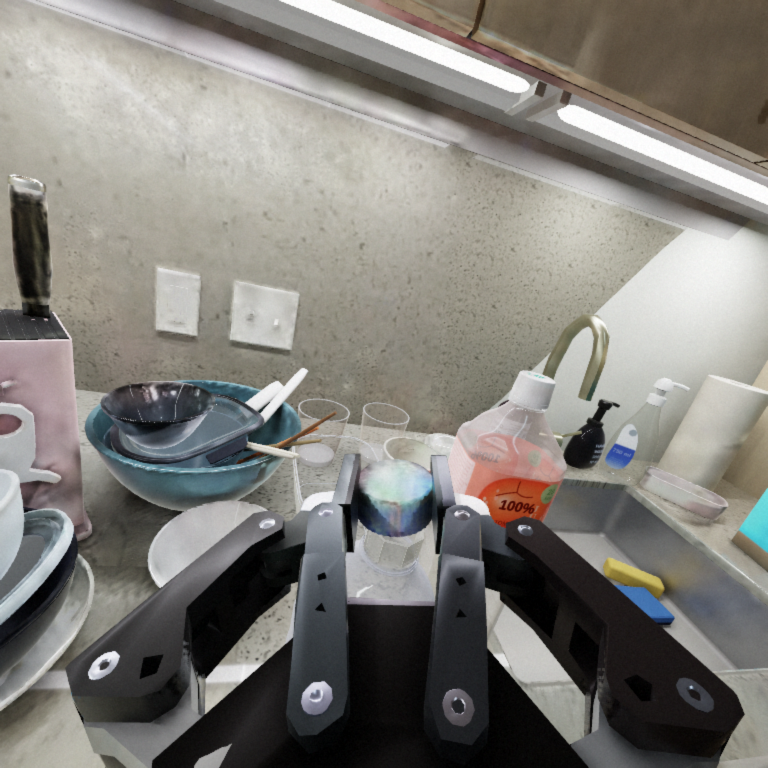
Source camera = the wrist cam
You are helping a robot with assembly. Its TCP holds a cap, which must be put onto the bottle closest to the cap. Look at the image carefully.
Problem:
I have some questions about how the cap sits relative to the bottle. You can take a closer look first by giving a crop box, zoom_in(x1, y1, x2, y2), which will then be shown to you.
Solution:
zoom_in(330, 450, 480, 600)
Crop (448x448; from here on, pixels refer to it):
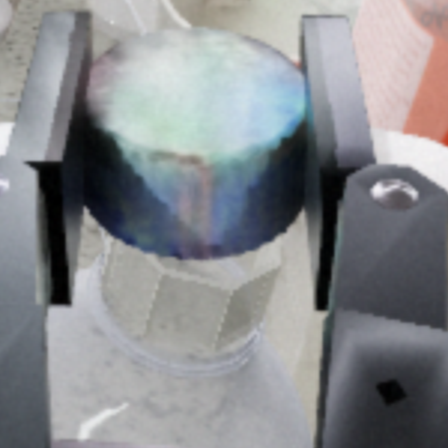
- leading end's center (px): [193, 179]
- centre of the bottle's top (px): [200, 221]
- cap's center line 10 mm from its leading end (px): [194, 121]
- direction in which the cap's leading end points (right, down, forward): [-0.01, 0.95, 0.32]
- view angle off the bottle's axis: 51°
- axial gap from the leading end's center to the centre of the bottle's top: 15.4 mm
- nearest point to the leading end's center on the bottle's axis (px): [223, 143]
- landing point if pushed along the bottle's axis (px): [169, 261]
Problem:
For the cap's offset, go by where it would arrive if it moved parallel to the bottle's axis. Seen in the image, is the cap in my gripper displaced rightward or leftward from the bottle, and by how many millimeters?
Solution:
Leftward, 2.8 mm
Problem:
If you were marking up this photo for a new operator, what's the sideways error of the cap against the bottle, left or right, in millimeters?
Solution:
Left, 2.8 mm
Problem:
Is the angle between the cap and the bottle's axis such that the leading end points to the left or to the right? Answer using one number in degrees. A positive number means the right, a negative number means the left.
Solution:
13
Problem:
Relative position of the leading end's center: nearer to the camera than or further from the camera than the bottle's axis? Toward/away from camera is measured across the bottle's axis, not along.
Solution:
nearer
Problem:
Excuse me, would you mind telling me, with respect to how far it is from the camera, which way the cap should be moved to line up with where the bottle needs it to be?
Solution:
Farther from the camera
